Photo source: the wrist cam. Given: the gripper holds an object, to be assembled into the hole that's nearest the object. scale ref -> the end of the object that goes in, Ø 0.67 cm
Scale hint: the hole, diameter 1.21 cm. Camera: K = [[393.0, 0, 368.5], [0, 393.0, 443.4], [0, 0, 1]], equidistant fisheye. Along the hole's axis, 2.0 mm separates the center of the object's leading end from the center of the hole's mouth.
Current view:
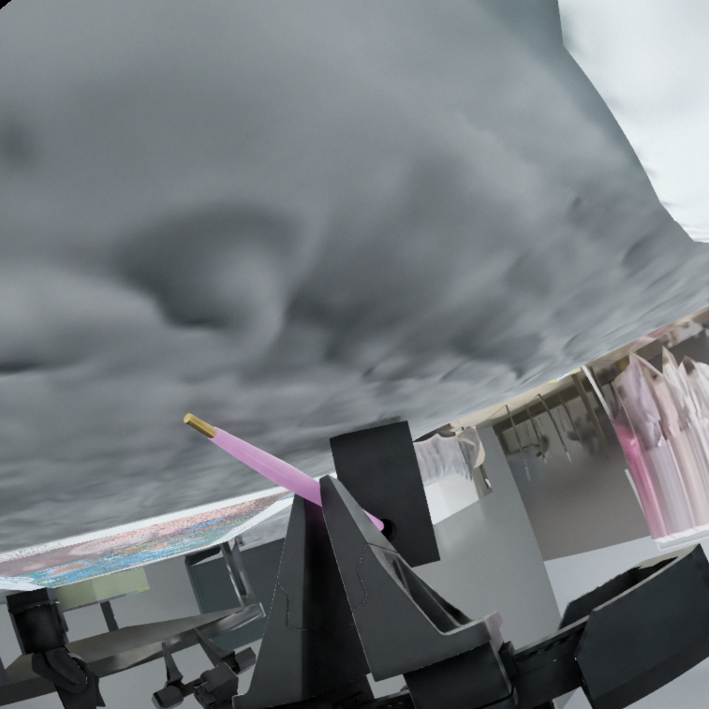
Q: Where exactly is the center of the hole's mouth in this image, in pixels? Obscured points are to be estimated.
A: (384, 531)
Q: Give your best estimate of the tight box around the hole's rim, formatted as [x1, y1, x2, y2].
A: [372, 518, 397, 543]
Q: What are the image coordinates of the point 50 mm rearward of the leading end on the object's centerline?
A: (329, 499)
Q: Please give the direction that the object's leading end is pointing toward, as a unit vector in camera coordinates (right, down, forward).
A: [0.40, 0.38, 0.84]
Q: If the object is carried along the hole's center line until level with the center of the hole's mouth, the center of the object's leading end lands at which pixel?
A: (379, 526)
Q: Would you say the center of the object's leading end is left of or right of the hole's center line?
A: left
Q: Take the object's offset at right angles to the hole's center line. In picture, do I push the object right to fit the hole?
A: Yes
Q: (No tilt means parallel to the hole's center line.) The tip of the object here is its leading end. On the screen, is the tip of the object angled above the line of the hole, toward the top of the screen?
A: No
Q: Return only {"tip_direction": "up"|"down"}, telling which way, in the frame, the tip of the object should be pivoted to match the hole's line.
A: {"tip_direction": "up"}
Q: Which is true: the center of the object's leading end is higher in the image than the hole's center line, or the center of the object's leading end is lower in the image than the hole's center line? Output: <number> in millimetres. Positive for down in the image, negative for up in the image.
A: -2.3
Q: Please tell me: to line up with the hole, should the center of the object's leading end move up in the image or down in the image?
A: down
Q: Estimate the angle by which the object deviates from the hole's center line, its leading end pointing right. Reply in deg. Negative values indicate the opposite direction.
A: 24.3
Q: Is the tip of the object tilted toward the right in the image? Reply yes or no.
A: yes
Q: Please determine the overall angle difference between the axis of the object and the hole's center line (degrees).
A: 27.6°
